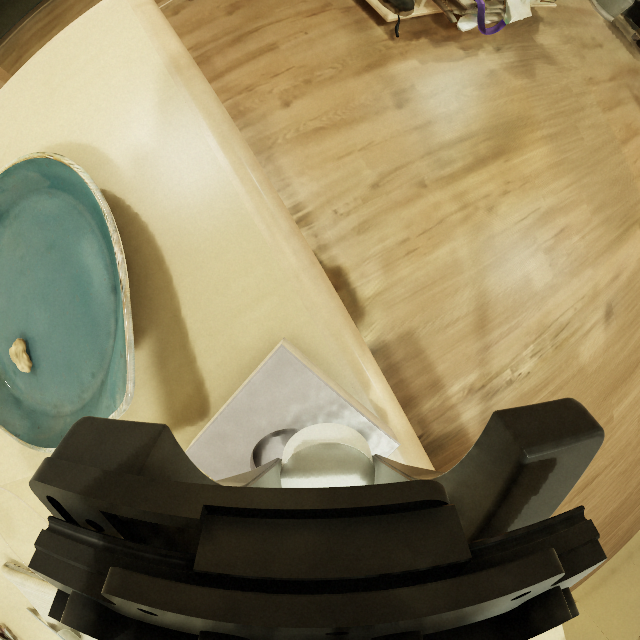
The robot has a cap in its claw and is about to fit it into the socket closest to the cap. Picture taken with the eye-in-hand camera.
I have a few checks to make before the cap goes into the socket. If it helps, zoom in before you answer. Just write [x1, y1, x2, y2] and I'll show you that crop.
[190, 300, 470, 580]
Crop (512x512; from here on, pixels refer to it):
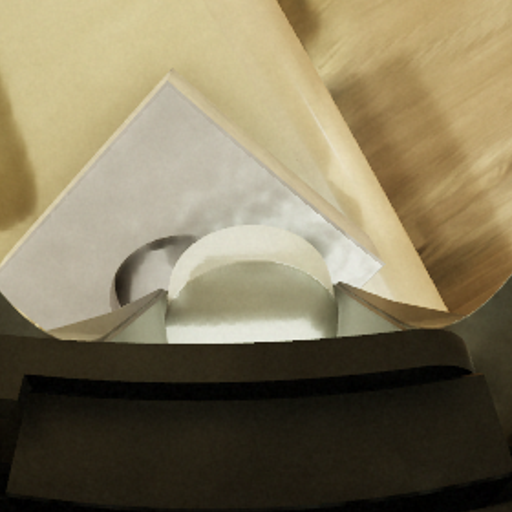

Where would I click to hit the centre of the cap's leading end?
[250, 292]

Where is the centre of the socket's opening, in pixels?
[189, 305]

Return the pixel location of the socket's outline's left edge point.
[109, 303]

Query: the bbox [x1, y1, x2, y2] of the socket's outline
[109, 235, 269, 366]

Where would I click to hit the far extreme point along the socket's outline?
[192, 366]

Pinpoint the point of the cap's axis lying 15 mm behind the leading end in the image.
[252, 326]

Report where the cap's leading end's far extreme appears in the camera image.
[250, 351]

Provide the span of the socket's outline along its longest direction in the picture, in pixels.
160 px

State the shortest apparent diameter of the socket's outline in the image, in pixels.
130 px

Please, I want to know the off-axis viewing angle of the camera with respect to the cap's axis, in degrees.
36°

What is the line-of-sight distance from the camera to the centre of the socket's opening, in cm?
17.8 cm

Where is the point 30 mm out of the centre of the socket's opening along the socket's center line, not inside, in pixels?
[185, 366]

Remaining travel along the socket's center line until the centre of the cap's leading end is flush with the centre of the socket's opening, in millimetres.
8.3 mm

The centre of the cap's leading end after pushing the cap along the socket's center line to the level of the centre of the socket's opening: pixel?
[248, 278]

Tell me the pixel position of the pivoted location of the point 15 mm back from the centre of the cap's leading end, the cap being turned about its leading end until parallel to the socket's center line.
[254, 322]

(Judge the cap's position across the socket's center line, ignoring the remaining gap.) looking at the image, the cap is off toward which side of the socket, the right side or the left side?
the right side

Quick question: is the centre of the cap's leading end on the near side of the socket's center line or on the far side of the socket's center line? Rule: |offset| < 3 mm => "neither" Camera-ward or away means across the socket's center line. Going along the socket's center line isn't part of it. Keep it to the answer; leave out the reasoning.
near side

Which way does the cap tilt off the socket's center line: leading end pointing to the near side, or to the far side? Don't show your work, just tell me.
near side

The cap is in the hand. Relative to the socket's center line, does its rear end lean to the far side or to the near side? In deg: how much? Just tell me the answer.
far side, 5°

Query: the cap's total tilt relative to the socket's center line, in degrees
6°
